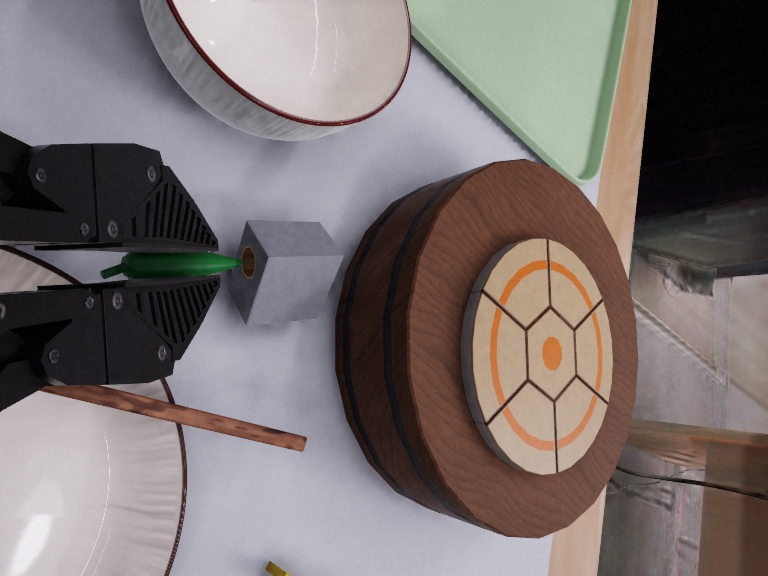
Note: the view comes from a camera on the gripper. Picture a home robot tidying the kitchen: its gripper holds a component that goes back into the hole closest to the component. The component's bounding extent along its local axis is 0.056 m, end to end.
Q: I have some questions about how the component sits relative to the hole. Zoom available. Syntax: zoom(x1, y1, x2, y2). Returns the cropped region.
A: zoom(150, 230, 270, 350)
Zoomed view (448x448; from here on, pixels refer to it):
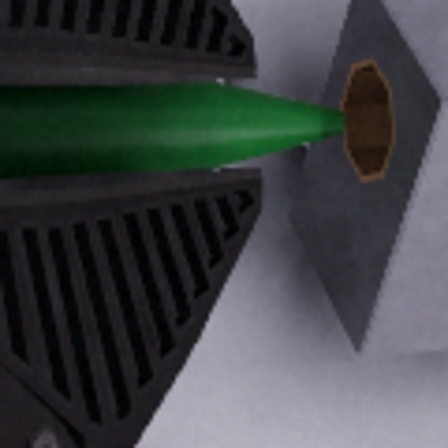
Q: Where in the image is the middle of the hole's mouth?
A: (367, 120)
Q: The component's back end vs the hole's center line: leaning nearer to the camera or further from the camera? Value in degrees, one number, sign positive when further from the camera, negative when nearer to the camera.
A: -8.5
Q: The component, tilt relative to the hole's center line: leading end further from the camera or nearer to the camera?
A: Further
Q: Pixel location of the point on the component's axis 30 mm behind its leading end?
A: (86, 129)
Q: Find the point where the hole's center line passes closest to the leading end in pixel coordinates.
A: (337, 121)
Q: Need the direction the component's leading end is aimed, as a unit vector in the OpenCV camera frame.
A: [0.68, -0.06, 0.73]
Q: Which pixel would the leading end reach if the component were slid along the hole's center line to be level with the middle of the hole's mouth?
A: (369, 121)
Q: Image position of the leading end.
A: (339, 121)
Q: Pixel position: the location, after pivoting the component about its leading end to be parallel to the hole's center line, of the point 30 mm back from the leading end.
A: (69, 129)
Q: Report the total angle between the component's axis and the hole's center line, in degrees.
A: 8.5°
